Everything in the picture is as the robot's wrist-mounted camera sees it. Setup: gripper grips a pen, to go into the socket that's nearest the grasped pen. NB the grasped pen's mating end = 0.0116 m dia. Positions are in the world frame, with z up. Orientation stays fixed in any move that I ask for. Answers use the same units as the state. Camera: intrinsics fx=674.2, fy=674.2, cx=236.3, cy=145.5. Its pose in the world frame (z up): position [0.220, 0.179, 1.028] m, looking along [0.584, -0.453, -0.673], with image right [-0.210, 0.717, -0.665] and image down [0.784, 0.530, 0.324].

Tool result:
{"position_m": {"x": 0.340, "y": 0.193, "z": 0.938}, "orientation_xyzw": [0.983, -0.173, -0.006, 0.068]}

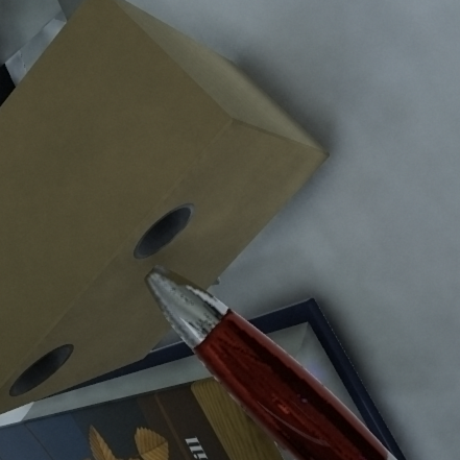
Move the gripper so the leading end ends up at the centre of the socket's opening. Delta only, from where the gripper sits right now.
{"x": -0.005, "y": -0.003, "z": -0.005}
